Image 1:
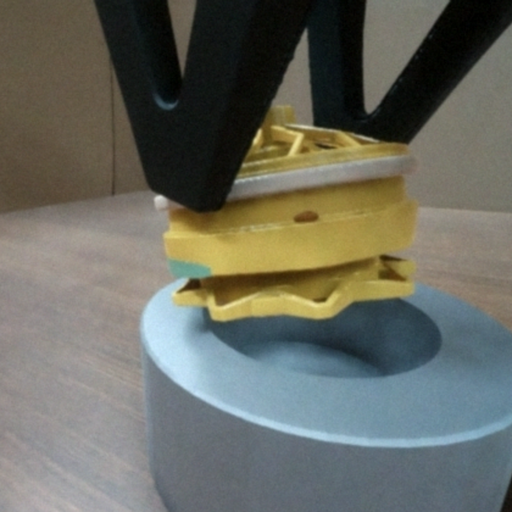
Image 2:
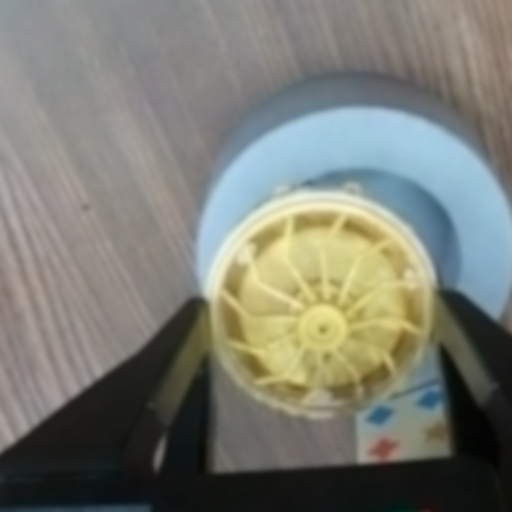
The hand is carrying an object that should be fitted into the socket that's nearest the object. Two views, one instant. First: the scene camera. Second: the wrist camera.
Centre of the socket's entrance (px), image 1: (311, 311)
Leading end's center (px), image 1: (286, 285)
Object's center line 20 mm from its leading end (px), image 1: (276, 192)
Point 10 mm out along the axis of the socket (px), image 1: (315, 272)
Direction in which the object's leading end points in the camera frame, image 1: [0.15, 0.98, 0.15]
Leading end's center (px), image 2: (321, 281)
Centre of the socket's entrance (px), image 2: (358, 266)
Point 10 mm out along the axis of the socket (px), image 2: (360, 284)
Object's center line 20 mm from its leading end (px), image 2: (322, 305)
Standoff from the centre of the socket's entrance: 9 mm
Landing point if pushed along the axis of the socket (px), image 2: (321, 264)
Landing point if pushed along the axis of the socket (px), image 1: (284, 322)
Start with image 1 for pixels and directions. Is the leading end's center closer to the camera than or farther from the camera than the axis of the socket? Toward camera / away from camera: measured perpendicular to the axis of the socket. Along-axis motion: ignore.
Closer
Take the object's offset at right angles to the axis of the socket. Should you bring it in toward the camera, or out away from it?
Out away from it
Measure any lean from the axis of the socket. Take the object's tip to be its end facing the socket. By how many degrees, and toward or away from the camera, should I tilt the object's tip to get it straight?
7 degrees, away from the camera.
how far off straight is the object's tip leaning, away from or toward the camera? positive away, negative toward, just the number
-7°
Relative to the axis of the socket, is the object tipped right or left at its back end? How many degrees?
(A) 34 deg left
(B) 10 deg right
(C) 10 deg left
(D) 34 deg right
C
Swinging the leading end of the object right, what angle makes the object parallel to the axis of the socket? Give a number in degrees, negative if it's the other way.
-10
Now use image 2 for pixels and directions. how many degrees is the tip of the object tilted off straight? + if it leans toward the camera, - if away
-12°
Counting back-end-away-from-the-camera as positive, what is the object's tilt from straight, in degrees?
-12 degrees
